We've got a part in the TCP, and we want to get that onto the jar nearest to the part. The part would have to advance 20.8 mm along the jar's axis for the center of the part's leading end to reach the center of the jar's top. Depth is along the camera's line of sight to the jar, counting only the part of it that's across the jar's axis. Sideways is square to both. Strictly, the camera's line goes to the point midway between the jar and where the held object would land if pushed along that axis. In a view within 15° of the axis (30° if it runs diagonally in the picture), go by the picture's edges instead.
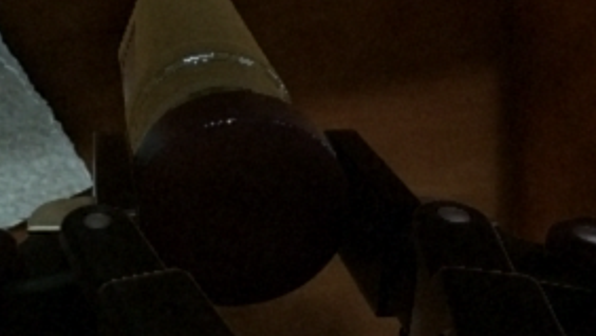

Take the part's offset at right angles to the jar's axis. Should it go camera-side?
No.

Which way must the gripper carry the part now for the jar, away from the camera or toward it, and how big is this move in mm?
Away from the camera, 4 mm.
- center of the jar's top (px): (220, 151)
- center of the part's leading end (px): (228, 184)
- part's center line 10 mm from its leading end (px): (238, 212)
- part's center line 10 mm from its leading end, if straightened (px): (238, 211)
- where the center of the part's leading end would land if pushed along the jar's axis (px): (212, 137)
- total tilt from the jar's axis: 1°
